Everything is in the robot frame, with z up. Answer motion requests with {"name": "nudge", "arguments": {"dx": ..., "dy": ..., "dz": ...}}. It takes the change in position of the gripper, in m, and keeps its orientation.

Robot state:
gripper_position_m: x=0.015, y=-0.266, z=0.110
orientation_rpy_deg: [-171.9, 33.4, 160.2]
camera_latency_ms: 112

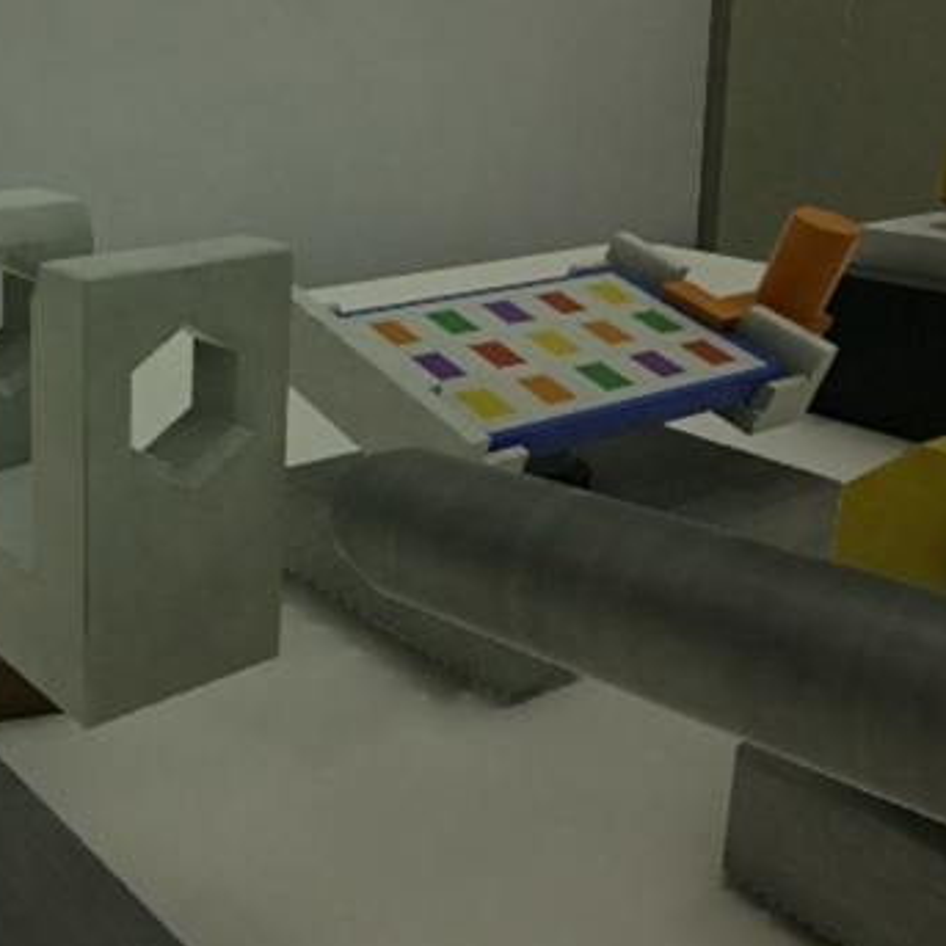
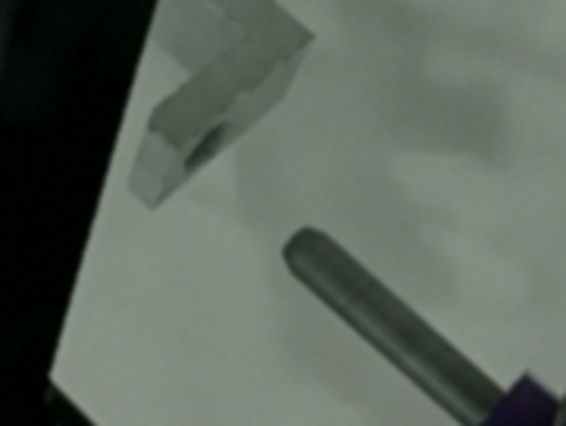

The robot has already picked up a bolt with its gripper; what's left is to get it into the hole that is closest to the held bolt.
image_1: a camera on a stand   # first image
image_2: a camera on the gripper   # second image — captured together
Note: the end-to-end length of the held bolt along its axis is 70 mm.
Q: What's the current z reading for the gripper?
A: 0.110
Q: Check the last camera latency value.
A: 112 ms
